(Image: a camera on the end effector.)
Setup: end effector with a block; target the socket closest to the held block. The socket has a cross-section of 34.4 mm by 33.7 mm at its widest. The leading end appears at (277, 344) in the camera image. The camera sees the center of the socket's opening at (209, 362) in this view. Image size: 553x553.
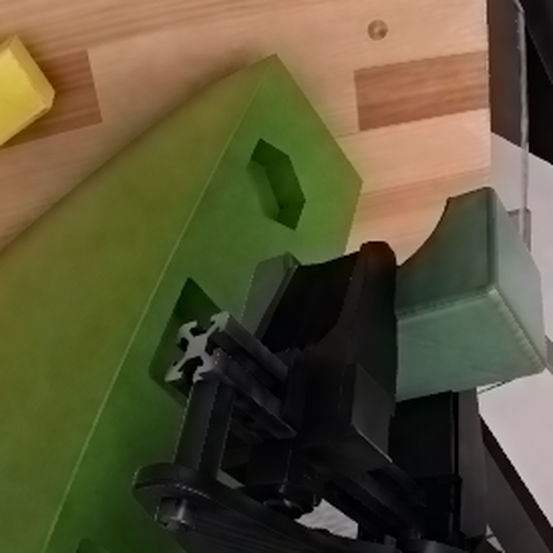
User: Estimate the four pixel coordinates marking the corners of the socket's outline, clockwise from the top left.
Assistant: (188, 274), (261, 353), (231, 450), (146, 373)
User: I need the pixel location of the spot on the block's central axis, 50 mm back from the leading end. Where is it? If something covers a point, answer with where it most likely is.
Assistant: (470, 290)
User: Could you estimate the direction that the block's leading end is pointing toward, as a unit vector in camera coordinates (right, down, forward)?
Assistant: [-0.87, 0.25, 0.43]
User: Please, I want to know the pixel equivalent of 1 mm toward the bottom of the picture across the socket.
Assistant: 3.8
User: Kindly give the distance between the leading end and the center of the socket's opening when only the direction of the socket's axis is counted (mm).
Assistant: 26 mm
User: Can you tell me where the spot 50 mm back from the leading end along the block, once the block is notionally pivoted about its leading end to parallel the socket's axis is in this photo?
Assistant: (469, 292)
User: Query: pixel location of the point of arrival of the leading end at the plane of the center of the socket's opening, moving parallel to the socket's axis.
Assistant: (197, 365)
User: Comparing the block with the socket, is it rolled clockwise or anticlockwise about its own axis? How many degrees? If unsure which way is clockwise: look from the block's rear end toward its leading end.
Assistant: anticlockwise, 5 degrees
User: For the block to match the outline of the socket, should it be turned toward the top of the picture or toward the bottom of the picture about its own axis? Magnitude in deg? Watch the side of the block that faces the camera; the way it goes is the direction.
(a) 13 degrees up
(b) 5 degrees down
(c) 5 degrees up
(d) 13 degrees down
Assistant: c
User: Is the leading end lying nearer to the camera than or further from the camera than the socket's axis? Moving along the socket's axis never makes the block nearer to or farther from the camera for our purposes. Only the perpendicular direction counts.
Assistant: nearer
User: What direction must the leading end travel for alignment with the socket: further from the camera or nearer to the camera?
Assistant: further
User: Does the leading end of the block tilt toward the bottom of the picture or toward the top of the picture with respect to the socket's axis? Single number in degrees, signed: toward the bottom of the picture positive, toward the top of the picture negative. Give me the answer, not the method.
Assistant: 0
